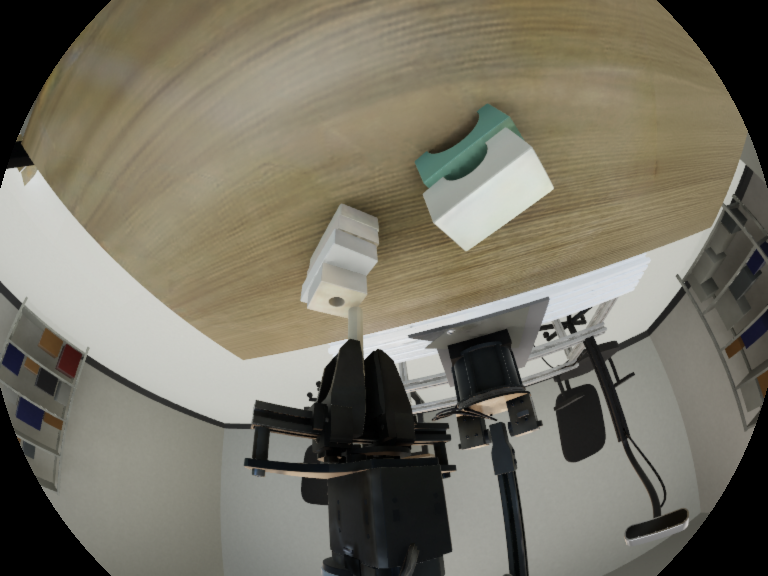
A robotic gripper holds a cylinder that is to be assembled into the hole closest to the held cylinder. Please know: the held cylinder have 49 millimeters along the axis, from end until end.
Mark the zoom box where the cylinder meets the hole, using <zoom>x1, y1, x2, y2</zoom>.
<zoom>300, 270, 400, 370</zoom>
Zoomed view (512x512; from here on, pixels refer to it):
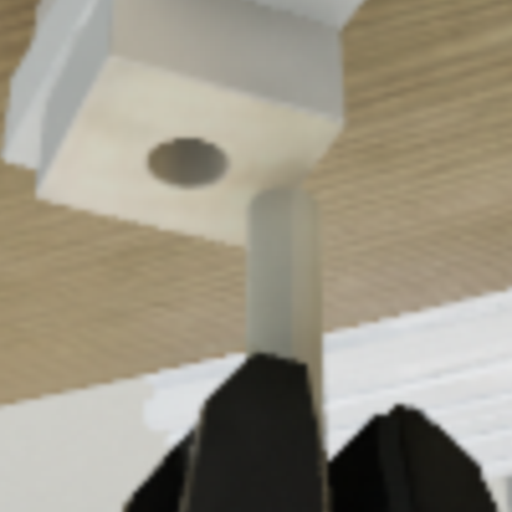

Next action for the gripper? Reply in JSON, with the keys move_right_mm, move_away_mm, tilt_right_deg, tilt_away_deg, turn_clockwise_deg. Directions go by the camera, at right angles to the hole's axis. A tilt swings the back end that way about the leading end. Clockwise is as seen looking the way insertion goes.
{"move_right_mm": -11.5, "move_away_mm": -3.8, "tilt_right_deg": 1, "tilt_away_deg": 4, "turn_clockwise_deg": 0}

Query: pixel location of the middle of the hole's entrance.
(187,164)

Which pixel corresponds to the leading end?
(283,209)

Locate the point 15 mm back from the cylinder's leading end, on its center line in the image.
(284,311)

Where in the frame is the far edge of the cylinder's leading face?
(282,231)

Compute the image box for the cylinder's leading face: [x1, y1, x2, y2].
[247, 186, 319, 231]

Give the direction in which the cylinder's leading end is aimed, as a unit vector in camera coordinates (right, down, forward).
[-0.07, -0.72, 0.69]

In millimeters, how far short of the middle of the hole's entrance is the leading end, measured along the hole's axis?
3.9 mm

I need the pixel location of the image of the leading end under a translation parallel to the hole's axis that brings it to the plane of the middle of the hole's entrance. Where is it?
(282,183)

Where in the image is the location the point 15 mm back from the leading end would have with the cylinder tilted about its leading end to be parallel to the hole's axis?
(287,316)
